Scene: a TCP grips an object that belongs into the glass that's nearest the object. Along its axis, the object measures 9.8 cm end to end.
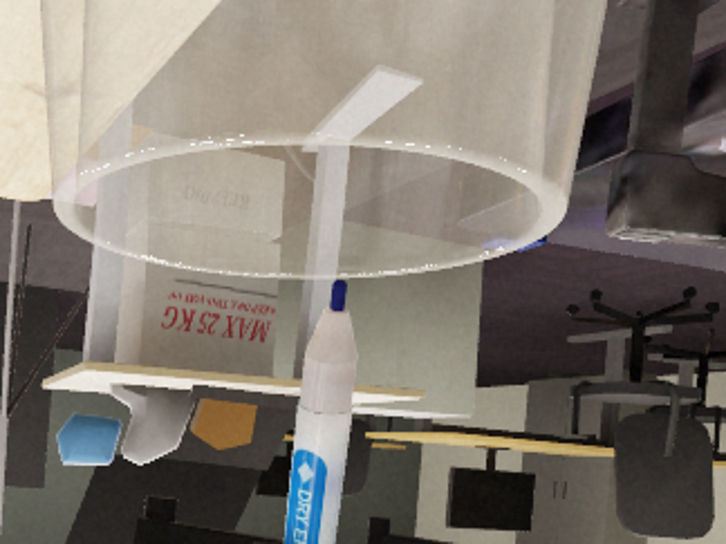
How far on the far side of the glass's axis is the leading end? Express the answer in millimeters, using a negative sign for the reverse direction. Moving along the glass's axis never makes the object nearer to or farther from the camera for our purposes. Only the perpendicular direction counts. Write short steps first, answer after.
Leading end at (340, 279), glass at (296, 228)
Gap along the axis ≈ 7.4 mm
Pushed straight in, it lands at (343, 234)
Its miss has a component of 5.3 px farther from the camera
Scale that way ≈ 1.65 px/mm
Offset = 5.3 / 1.65 = 3.2 mm
=> +3.2
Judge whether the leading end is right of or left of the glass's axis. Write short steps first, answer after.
Leading end at (340, 279), glass at (296, 228)
Gap along the axis ≈ 7.4 mm
Pushed straight in, it lands at (343, 234)
Its miss has a component of 46.9 px right
Scale that way ≈ 6.28 px/mm
Offset = 46.9 / 6.28 = 7.5 mm
=> right
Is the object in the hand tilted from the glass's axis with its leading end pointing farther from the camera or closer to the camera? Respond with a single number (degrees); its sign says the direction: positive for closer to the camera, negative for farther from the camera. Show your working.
If it were straight, the object would be seen about 78° from end-on
It's seen about 104° from end-on
Its tail end leans 104 - 78 = 26° farther from the camera, so its leading end points closer to the camera
=> +26
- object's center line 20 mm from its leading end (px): (327, 393)
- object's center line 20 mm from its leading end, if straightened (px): (333, 401)
